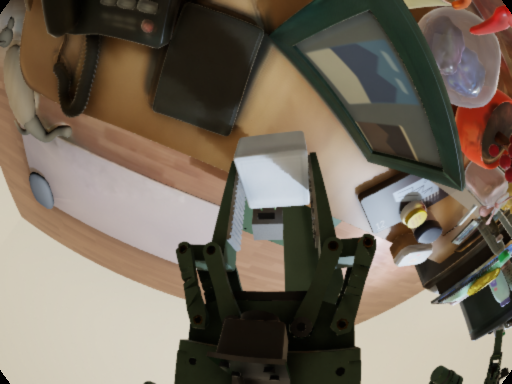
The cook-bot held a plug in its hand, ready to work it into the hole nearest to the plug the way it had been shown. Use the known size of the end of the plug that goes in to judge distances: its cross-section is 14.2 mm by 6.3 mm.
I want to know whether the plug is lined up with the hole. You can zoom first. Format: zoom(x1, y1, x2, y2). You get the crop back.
zoom(200, 150, 300, 250)
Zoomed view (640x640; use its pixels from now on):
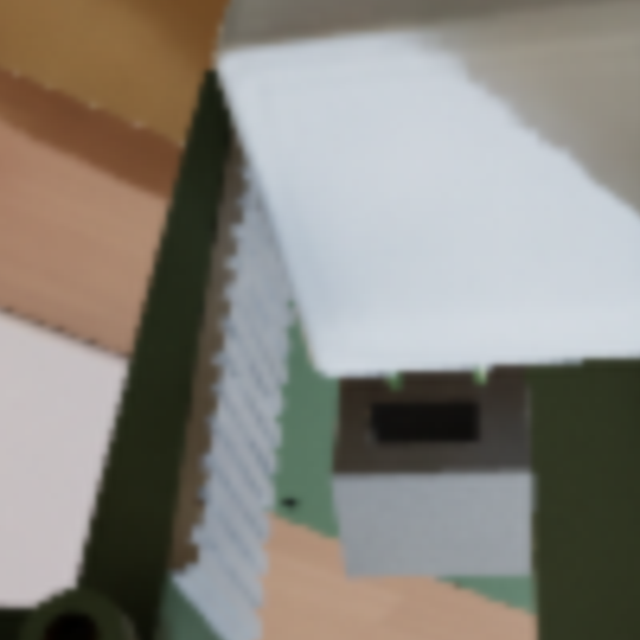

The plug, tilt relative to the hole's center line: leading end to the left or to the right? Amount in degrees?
6.5° right

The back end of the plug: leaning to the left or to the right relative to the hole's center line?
left

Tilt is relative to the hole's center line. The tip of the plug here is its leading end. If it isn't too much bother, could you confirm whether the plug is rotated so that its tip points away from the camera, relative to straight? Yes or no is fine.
Yes

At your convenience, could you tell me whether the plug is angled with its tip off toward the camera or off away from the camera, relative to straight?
Away
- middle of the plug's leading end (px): (438, 371)
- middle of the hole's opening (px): (423, 422)
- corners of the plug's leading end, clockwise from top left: (393, 358), (486, 352), (485, 384), (390, 390)
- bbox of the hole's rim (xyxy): [367, 399, 478, 444]
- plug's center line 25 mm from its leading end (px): (410, 250)
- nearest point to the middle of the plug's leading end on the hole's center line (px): (418, 364)
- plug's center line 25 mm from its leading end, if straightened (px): (430, 239)
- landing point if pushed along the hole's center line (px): (442, 429)
